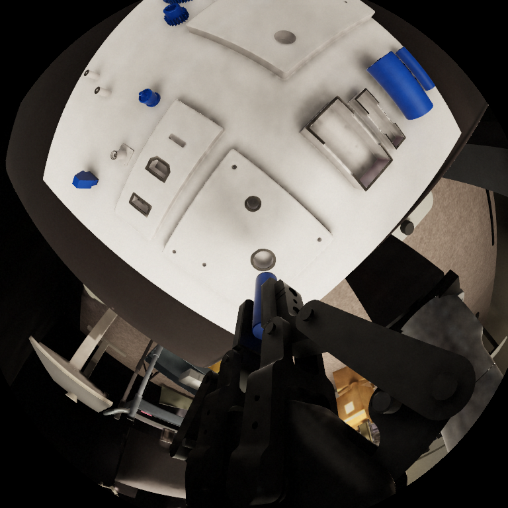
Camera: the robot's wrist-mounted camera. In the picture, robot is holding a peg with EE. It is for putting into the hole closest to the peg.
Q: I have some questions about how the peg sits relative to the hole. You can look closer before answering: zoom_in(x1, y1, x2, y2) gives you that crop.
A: zoom_in(210, 230, 310, 330)
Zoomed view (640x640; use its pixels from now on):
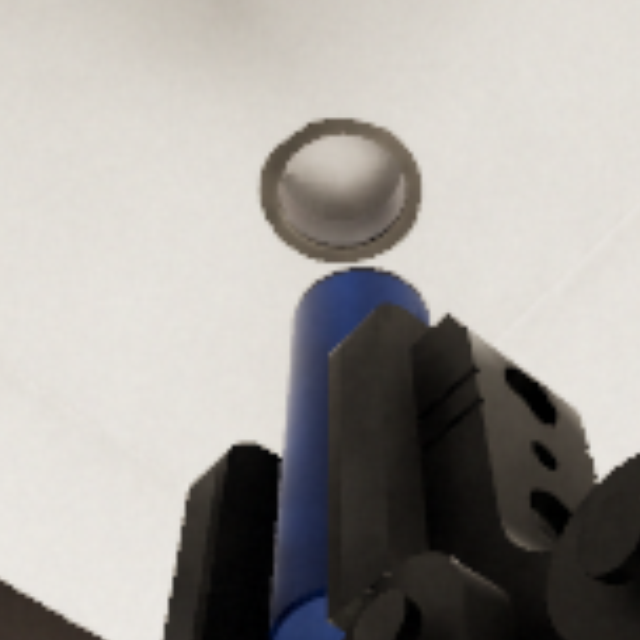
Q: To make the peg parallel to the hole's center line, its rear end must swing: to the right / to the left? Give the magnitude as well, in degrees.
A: right, 1°
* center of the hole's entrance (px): [342, 193]
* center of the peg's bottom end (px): [361, 323]
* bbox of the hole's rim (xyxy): [279, 135, 405, 247]
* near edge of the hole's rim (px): [339, 134]
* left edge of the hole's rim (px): [278, 196]
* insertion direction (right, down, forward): [0.03, -0.43, 0.90]
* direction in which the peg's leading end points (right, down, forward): [0.05, -0.44, 0.90]
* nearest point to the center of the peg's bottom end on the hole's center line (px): [346, 307]
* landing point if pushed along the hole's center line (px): [355, 207]
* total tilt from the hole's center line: 1°
